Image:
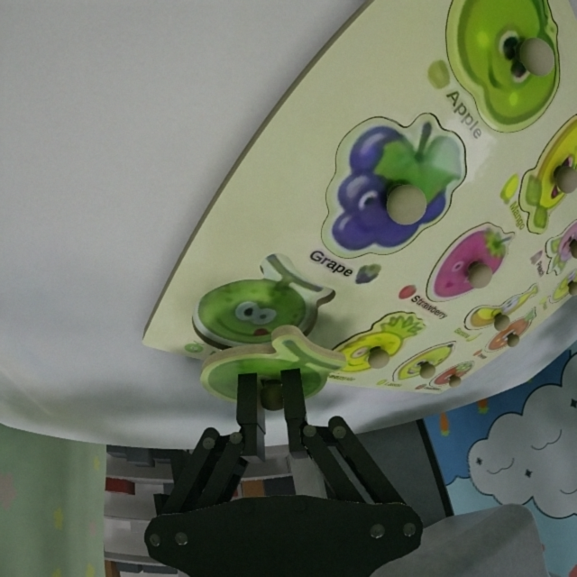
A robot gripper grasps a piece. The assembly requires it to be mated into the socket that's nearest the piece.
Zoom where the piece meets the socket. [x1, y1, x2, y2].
[120, 130, 390, 400]
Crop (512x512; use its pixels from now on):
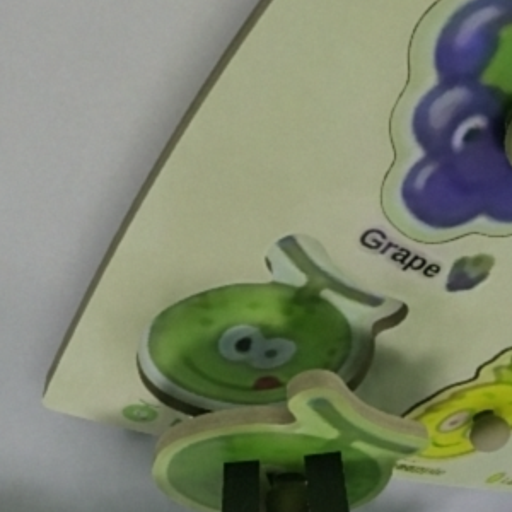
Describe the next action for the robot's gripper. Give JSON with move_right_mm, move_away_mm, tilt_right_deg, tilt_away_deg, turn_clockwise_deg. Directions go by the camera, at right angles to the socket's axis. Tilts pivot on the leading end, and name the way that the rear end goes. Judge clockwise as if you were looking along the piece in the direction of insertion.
{"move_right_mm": 0.0, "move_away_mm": -11.9, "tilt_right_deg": 5, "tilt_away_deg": 1, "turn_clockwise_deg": 0}
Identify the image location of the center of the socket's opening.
(271, 350)
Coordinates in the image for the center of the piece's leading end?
(287, 455)
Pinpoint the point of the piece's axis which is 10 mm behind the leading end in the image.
(289, 497)
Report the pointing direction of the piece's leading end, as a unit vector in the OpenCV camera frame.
[-0.08, -0.73, 0.68]
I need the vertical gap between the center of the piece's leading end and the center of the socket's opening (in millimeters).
19.9 mm
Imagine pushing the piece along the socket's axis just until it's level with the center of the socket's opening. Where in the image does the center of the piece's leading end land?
(276, 380)
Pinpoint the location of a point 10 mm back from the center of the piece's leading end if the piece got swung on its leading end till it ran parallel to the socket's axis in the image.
(293, 497)
